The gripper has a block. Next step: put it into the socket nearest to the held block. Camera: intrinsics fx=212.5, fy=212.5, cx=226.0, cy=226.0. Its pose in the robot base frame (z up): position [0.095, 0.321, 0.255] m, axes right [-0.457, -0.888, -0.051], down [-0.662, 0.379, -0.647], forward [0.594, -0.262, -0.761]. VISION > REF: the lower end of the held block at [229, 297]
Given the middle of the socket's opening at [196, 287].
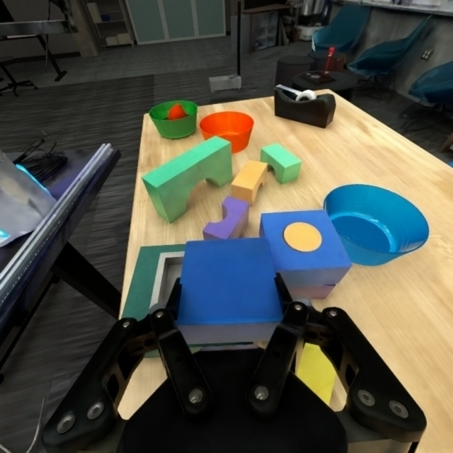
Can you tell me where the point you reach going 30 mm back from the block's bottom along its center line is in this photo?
[228, 278]
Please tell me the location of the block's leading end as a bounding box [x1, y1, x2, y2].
[183, 261, 279, 345]
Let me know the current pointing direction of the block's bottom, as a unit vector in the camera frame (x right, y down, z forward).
[0.05, 0.73, 0.68]
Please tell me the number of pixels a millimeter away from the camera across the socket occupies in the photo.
0.9
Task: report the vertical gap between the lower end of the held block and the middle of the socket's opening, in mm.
27 mm
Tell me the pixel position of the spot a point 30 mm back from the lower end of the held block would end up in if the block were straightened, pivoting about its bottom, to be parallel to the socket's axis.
[228, 282]
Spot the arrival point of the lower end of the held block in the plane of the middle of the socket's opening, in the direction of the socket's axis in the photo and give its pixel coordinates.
[230, 308]
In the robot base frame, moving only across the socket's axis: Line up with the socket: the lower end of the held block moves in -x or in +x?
+x
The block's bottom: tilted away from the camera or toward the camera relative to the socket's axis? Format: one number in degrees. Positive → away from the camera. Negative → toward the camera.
-7
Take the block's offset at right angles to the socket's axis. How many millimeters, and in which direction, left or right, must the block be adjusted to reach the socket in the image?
29 mm, left
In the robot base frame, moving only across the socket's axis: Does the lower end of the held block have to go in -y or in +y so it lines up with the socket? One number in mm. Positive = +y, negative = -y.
22
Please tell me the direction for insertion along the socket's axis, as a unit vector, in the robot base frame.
[0.00, 0.00, -1.00]
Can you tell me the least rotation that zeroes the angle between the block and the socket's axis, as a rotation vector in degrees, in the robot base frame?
[-3, -6, 0]
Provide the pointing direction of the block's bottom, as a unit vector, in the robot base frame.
[-0.11, 0.06, -0.99]
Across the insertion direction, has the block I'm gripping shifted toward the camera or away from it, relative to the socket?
It has shifted toward the camera.
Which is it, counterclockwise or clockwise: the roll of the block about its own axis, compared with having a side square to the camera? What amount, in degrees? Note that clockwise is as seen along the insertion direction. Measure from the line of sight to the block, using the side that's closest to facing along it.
clockwise, 2 deg
